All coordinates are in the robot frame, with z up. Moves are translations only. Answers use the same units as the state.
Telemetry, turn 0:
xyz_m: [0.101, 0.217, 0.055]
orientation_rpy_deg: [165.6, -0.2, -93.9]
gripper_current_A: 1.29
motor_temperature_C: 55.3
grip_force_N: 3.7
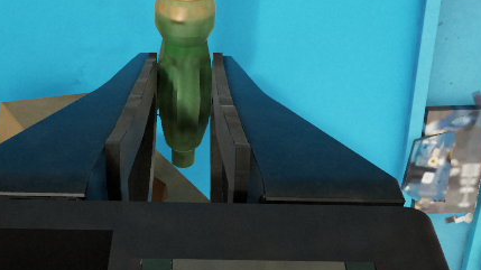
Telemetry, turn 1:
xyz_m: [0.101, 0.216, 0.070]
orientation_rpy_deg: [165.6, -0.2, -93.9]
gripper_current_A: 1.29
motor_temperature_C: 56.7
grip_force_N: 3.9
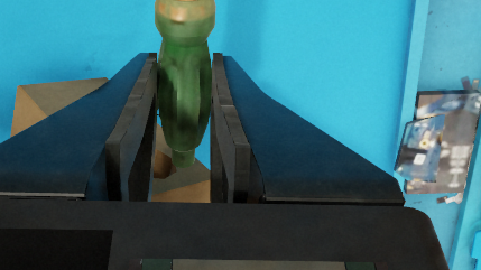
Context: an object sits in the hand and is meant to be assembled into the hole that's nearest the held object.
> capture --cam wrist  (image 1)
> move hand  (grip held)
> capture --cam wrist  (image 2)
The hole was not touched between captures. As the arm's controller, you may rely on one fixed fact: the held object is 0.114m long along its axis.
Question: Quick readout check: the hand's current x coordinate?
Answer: 0.101 m

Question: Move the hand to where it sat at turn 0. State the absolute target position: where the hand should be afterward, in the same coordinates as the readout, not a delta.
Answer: [0.101, 0.217, 0.055]
